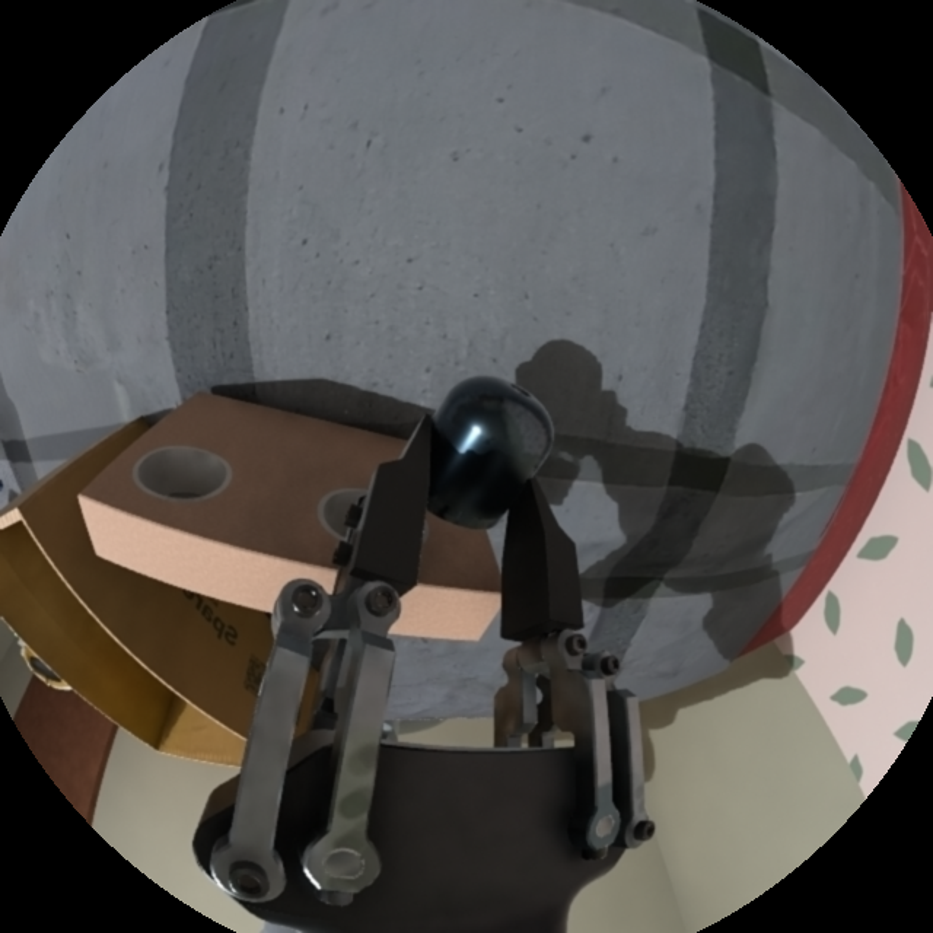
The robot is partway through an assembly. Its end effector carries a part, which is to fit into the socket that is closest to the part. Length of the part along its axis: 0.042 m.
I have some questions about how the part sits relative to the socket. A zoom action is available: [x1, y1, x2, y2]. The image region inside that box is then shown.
[250, 340, 650, 740]
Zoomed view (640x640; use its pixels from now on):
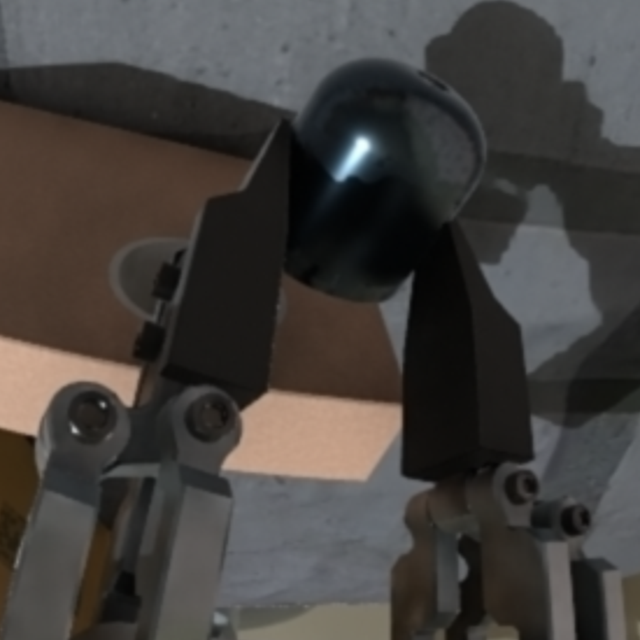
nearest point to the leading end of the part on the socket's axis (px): (220, 206)
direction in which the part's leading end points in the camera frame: [-0.50, 0.76, 0.43]
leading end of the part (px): (323, 246)
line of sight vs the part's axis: 60°
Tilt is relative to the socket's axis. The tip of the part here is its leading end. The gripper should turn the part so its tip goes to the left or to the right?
So the tip goes to the right.
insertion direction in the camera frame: [-0.34, 0.84, 0.42]
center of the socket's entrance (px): (199, 284)
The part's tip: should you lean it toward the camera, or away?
toward
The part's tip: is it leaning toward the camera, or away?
away
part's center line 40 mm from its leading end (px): (428, 88)
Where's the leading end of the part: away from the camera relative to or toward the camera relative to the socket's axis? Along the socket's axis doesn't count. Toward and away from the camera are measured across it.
toward
